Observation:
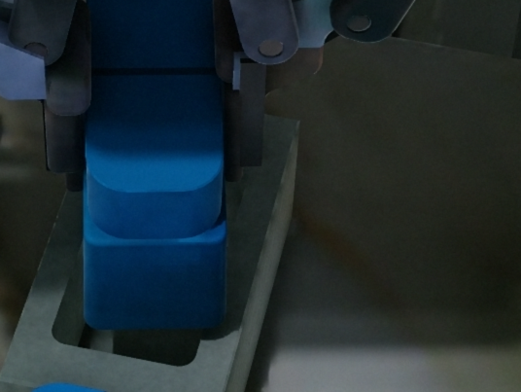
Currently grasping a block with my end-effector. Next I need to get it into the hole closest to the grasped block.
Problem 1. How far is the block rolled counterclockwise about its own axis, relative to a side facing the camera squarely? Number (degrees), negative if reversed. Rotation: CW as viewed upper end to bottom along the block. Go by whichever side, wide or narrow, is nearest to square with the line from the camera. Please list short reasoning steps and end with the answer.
Across its bottom, its midline runs from (83, 210) to (222, 209)
Square to the camera, that would run from (83, 209) to (222, 210)
So it's rolled about 1° counterclockwise
Answer: 1
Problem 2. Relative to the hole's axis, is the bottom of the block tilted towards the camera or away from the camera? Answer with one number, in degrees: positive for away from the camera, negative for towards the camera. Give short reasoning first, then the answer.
If it were straight, the block would be seen about 41° from end-on
It's seen about 32° from end-on
Its upper end leans 41 - 32 = 9° towards the camera, so its bottom points away from the camera
Answer: 9
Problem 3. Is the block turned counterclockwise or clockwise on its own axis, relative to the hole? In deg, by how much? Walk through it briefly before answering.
Across its bottom, its midline runs from (83, 210) to (222, 209)
Matched to the hole, that would run from (86, 196) to (220, 223)
So it's rolled about 15° counterclockwise
Answer: counterclockwise, 15 degrees
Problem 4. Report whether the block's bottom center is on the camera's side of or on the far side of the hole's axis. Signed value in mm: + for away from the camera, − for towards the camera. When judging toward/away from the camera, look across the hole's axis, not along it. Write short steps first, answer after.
Bottom at (153, 210), hole at (153, 248)
Gap along the axis ≈ 10.9 mm
Pushed straight in, it lands at (152, 239)
Its miss has a component of 8.4 px away from the camera
Scale that way ≈ 3.2 px/mm
Offset = 8.4 / 3.2 = 2.6 mm
Answer: 2.6
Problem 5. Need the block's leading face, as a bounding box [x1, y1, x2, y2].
[83, 96, 226, 330]
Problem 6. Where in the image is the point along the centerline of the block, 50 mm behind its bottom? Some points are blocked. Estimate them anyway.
(153, 88)
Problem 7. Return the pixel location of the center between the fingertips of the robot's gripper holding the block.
(153, 141)
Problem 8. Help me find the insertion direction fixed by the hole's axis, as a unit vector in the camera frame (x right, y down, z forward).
[-0.06, 0.67, 0.74]
